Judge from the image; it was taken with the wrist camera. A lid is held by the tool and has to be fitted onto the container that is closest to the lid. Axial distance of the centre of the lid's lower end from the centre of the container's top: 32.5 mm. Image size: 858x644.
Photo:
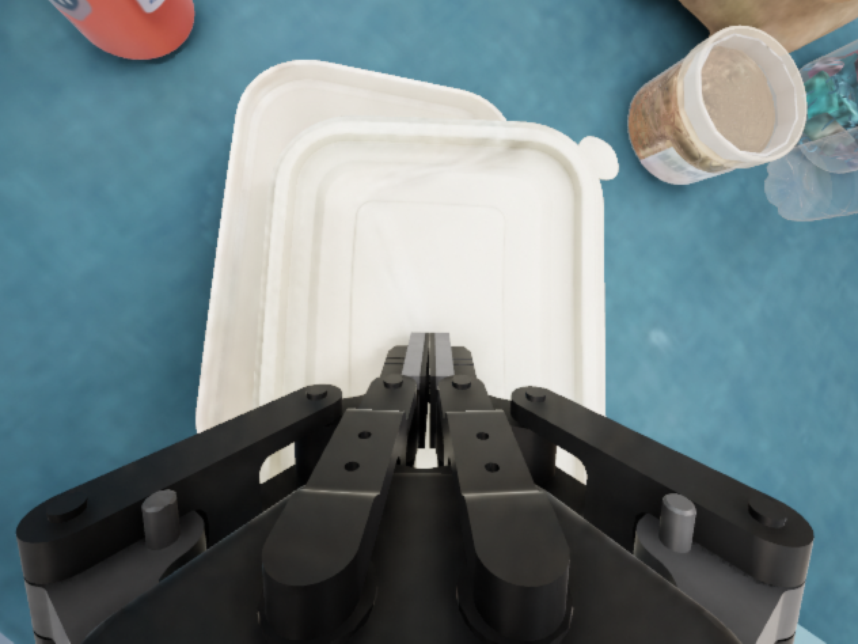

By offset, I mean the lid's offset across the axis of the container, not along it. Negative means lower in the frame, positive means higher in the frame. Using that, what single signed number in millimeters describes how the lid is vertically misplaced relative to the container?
-33 mm
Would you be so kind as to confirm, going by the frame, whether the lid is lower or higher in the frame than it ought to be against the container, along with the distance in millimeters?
Lower, 33 mm
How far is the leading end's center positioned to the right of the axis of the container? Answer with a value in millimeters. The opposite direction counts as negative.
20
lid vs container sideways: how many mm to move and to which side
20 mm, left
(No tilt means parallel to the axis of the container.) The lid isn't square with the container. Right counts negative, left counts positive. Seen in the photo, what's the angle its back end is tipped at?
14°
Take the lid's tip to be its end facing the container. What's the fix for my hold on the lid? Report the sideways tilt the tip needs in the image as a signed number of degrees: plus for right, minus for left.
-14°
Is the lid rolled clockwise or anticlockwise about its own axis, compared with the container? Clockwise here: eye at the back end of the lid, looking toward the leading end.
Anticlockwise
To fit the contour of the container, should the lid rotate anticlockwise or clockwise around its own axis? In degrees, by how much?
2° clockwise
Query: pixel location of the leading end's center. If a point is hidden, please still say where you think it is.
(436, 355)
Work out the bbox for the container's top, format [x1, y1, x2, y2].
[182, 45, 522, 496]
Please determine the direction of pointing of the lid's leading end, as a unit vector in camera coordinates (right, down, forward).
[-0.02, 0.10, 1.00]
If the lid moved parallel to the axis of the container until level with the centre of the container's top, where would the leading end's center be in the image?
(418, 346)
